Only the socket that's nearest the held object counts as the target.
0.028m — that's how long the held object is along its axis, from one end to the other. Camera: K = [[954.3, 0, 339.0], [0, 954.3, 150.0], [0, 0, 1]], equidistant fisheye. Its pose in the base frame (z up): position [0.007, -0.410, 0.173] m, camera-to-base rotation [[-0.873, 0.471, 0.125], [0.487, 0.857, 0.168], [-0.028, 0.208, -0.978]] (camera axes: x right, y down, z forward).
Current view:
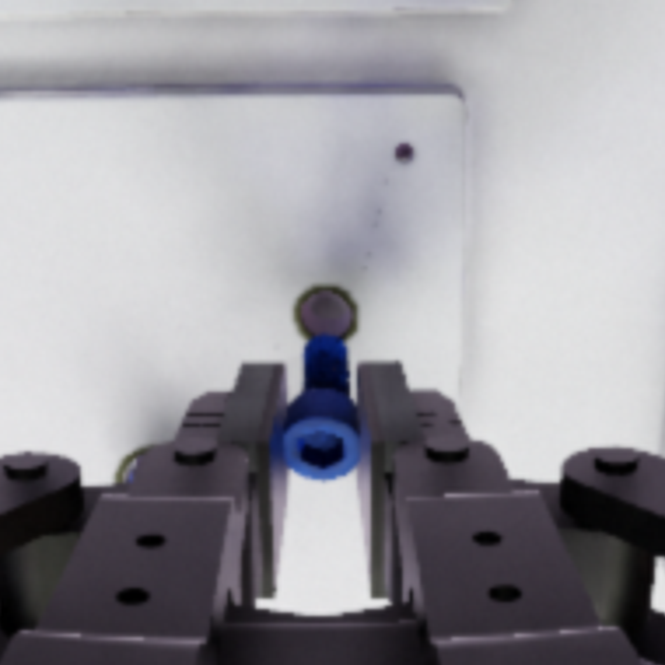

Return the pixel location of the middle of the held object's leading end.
(325, 351)
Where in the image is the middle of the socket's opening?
(326, 316)
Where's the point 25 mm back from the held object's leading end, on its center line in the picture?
(322, 437)
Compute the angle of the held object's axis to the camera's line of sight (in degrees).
32°
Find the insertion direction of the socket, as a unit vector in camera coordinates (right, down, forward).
[0.03, -0.21, 0.98]
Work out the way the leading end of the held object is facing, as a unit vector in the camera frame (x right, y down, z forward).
[0.01, -0.34, 0.94]
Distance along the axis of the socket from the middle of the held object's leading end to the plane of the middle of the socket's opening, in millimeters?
3.8 mm
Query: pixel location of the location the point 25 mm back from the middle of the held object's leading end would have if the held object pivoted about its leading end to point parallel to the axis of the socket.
(318, 418)
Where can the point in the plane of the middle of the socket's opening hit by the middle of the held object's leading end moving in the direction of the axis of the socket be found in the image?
(326, 342)
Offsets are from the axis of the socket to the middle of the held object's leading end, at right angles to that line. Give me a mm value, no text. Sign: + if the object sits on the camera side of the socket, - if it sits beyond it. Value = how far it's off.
-5.1
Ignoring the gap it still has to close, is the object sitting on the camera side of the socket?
No
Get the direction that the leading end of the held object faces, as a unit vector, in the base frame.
[-0.05, -0.13, -0.99]
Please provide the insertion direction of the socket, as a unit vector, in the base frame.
[0.00, 0.00, -1.00]
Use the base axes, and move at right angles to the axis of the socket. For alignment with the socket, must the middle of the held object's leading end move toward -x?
yes
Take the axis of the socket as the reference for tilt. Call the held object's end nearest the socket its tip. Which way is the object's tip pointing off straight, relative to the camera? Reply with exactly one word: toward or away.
toward
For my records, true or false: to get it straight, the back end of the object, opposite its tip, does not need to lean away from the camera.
True
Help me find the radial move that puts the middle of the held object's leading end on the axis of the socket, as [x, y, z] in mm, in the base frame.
[-2.5, -4.4, 0.0]
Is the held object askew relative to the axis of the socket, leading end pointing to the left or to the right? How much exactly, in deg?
left, 2°
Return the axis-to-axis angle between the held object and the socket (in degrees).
8°
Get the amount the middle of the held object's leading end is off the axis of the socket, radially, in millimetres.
5.1 mm
